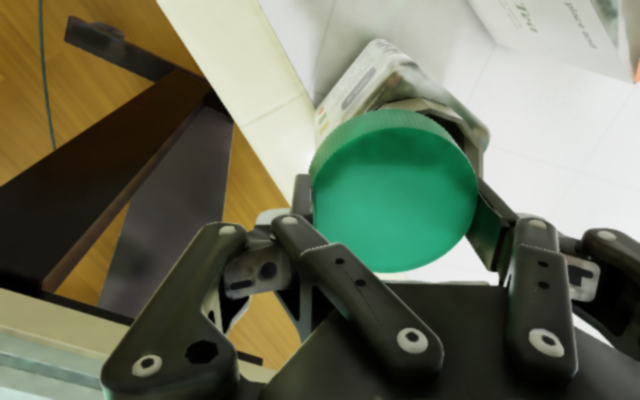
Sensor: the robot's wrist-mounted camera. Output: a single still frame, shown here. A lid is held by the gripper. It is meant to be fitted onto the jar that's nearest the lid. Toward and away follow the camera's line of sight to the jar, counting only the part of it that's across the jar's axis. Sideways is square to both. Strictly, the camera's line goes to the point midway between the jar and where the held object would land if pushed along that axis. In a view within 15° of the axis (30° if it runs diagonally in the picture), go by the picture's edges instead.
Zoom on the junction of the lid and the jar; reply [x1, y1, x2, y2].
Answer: [200, 60, 510, 370]
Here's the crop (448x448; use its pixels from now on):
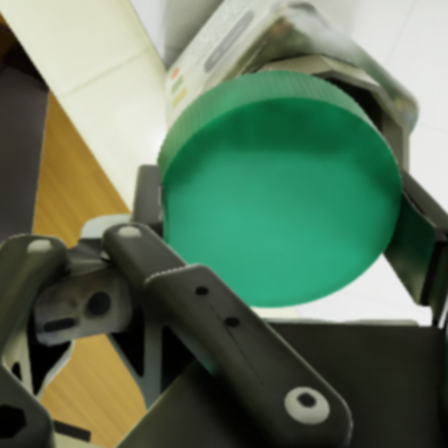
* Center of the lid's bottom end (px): (266, 179)
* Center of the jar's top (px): (313, 168)
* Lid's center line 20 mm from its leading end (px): (278, 213)
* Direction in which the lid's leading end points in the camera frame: [-0.03, -0.50, 0.87]

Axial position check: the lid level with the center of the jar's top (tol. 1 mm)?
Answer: No
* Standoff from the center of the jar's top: 4.7 mm
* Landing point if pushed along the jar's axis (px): (263, 172)

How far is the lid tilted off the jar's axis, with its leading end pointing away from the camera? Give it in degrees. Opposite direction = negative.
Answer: -1.0

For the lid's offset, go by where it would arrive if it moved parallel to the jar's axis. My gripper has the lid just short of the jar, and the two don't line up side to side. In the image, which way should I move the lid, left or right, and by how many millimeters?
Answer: Right, 13.9 mm

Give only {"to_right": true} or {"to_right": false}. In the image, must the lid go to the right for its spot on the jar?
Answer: {"to_right": true}
